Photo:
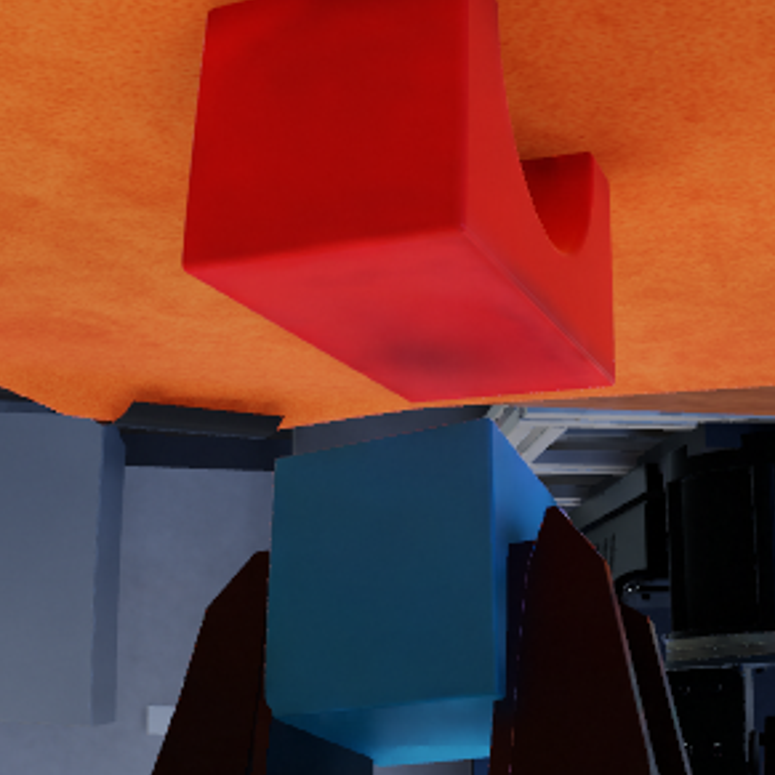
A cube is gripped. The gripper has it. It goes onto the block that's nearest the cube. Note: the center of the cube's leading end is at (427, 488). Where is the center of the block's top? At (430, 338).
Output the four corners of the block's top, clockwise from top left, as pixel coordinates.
(176, 271), (464, 230), (617, 388), (409, 405)
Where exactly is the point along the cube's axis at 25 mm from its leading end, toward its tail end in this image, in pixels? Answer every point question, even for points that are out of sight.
(429, 696)
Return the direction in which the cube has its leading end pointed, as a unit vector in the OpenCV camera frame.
[-0.03, -0.89, 0.46]
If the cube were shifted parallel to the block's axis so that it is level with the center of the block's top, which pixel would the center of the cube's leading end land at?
(429, 364)
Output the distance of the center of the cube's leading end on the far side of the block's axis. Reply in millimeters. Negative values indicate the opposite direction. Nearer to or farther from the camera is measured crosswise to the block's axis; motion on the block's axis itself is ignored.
+11
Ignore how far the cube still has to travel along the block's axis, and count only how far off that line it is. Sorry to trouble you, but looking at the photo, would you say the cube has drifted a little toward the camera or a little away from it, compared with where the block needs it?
away
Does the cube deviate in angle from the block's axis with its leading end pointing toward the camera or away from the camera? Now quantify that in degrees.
away, 14°
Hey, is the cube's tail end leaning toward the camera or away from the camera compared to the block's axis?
toward
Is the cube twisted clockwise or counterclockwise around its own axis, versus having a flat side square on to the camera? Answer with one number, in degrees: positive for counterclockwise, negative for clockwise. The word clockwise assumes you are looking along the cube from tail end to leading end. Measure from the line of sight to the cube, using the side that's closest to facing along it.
+22
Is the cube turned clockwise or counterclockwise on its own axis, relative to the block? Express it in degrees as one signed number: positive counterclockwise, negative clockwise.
0
